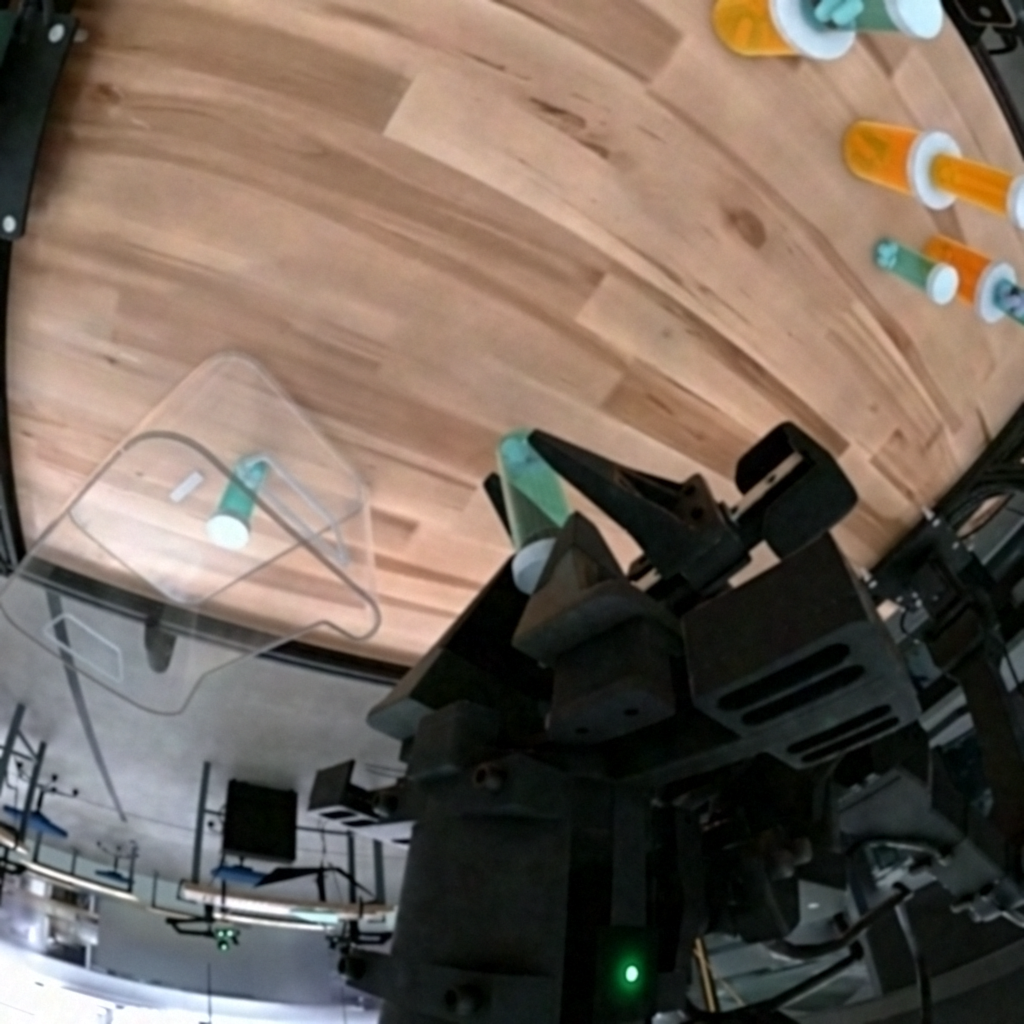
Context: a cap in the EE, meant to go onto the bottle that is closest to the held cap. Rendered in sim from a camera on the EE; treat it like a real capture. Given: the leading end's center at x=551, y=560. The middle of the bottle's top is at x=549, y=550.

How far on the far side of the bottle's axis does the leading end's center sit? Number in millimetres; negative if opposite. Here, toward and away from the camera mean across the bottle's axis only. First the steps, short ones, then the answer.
Leading end at x=551, y=560, bottle at x=549, y=550
Gap along the axis ≈ 2.5 mm
Pushed straight on, it lands at x=549, y=555
Its miss has a component of 4.9 px farther from the camera
Scale that way ≈ 1.95 px/mm
Offset = 4.9 / 1.95 = 2.5 mm
Final answer: 2.5

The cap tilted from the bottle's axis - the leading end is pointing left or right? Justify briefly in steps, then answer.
Leading end at x=551, y=560
10 mm back along its center line: x=555, y=585
If it were straight, that would be at x=557, y=582
The difference has a component of 2.1 px left
At about 3.05 px/mm, that's 2.1 / 3.05 = 0.7 mm
Its rear end leans asin(0.7 / 10) = 4° that way, so its leading end points right
Final answer: Right

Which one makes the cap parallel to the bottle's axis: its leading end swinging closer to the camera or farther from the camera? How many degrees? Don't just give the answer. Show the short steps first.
Leading end at x=551, y=560
10 mm back along its center line: x=555, y=585
If it were straight, that would be at x=557, y=582
The difference has a component of 2.6 px farther from the camera
At about 1.88 px/mm, that's 2.6 / 1.88 = 1.4 mm
Its rear end leans asin(1.4 / 10) = 8° that way, so its leading end points closer to the camera
Final answer: 8 degrees farther

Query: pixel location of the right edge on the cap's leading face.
x=589, y=552

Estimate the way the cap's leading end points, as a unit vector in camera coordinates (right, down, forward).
[-0.11, -0.77, 0.63]
